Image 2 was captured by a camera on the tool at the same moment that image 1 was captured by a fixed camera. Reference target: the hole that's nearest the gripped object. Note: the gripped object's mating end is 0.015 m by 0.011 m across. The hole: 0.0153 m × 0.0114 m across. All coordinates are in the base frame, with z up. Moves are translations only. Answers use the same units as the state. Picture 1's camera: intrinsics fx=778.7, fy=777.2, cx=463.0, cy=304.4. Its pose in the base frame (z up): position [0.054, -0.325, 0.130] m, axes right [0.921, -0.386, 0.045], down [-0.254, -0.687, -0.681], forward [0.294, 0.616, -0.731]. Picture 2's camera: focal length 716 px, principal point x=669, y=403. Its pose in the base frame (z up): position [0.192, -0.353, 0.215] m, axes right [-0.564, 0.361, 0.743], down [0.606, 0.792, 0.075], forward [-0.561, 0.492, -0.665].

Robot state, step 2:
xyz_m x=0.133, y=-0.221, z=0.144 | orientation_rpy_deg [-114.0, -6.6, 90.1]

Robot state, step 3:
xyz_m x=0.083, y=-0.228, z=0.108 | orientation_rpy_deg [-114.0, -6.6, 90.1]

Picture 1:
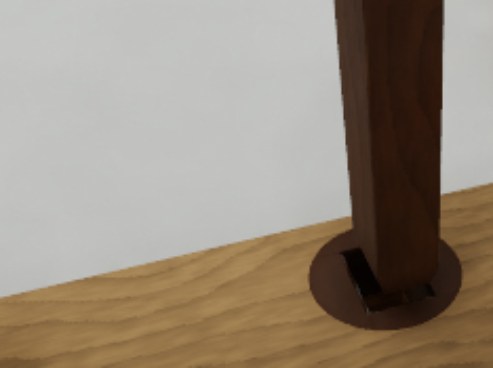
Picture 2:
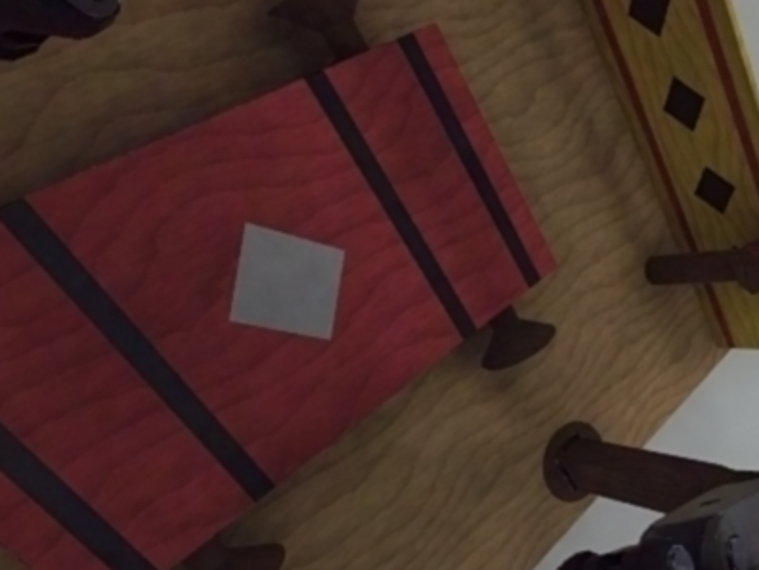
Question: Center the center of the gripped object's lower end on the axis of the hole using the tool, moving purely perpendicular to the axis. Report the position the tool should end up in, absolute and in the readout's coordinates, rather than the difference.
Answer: x=0.081, y=-0.227, z=0.108
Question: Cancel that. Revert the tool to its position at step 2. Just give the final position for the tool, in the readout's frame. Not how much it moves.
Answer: x=0.133, y=-0.221, z=0.144
